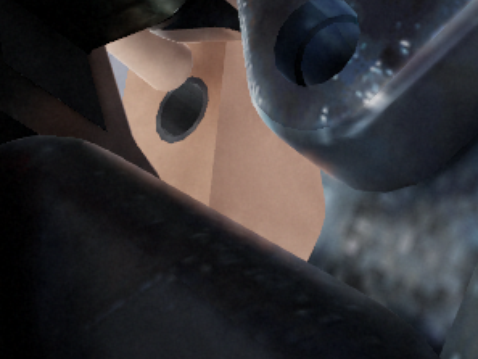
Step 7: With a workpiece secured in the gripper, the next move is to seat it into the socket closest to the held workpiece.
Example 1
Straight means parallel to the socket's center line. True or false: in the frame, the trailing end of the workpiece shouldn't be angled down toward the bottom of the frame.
False

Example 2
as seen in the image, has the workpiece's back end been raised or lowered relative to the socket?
it's been raised.

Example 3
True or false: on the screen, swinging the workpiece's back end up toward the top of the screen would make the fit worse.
True

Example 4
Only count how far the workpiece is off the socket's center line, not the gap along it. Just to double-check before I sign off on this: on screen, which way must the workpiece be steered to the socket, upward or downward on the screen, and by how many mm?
Downward, 5.0 mm

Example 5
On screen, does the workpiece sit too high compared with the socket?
Yes

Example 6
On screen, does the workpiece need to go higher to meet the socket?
No
